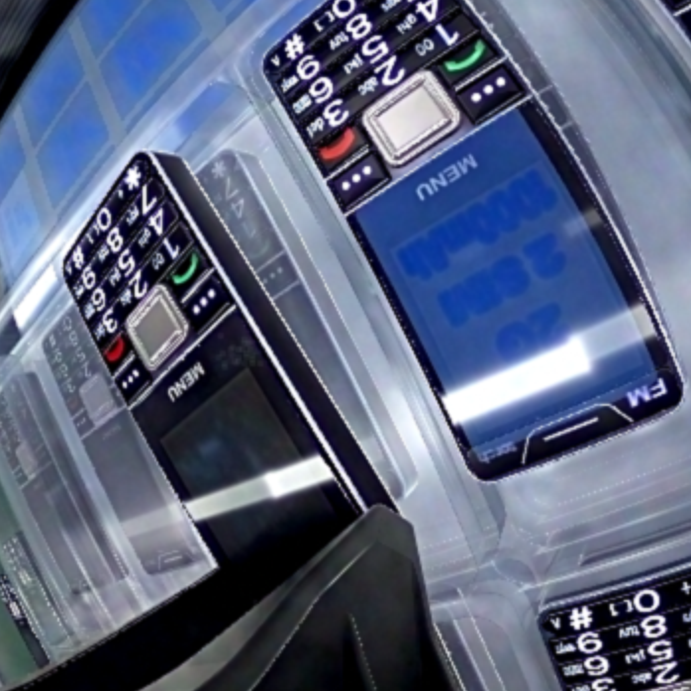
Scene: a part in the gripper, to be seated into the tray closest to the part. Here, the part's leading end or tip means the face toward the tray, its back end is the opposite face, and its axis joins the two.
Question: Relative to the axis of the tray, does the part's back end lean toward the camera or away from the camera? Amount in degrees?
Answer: 0 degrees

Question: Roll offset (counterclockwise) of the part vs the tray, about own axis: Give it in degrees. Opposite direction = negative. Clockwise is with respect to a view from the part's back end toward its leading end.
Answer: 6

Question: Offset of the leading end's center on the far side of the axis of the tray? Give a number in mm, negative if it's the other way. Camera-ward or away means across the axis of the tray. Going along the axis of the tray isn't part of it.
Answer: -0.6
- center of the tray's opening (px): (238, 379)
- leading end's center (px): (232, 383)
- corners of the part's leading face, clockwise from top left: (182, 151), (425, 545), (285, 598), (97, 264)
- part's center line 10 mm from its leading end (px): (205, 391)
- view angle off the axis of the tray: 41 degrees
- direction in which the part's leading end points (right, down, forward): [0.54, -0.22, 0.81]
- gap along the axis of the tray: 3.4 mm
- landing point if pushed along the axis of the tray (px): (240, 380)
